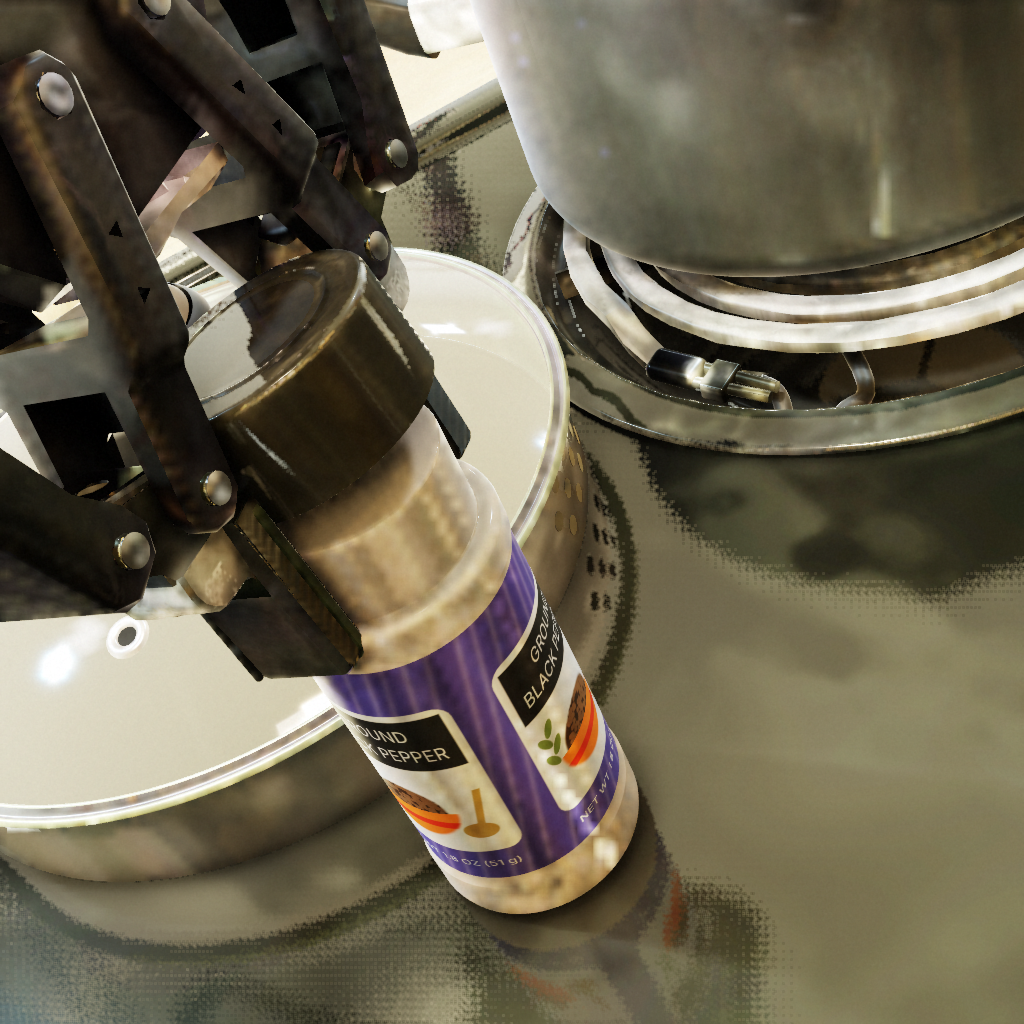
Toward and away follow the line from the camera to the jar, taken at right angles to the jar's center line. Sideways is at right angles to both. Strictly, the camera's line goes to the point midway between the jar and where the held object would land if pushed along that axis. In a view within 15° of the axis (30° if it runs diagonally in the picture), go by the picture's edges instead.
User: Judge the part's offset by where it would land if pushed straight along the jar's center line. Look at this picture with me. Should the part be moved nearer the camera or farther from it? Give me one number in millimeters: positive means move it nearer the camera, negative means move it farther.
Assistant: +2 mm
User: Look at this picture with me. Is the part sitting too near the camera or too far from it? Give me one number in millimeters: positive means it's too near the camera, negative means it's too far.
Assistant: -2 mm
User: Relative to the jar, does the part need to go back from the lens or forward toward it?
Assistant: Forward toward the lens, 2 mm.
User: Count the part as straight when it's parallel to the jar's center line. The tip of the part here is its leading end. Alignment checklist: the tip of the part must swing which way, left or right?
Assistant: left
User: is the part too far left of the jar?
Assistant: no
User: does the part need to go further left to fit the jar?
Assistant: yes
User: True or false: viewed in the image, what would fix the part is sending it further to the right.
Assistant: False
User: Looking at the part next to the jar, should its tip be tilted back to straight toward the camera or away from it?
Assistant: Its tip should be tilted back away from the camera.
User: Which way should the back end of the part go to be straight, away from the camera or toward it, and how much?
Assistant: Toward the camera, 9 degrees.
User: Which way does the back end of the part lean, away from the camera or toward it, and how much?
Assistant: Away from the camera, 9 degrees.
